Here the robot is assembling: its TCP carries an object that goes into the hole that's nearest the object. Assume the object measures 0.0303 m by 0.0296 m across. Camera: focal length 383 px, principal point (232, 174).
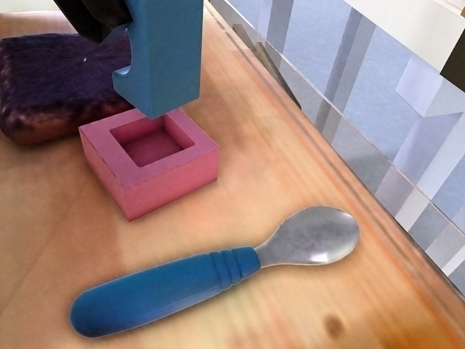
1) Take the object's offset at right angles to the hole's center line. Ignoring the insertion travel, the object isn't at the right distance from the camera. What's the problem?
It's too far from the camera.

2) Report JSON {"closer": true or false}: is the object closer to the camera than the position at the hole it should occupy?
{"closer": false}

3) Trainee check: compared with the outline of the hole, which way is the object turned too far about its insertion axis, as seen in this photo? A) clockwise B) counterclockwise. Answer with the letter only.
B

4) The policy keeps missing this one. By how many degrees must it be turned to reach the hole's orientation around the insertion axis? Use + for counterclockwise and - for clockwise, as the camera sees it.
-7°

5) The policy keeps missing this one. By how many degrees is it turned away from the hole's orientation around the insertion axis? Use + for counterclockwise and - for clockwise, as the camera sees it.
7°

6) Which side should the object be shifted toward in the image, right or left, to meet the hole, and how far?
Left, 4.0 mm

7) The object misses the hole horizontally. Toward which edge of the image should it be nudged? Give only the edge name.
left
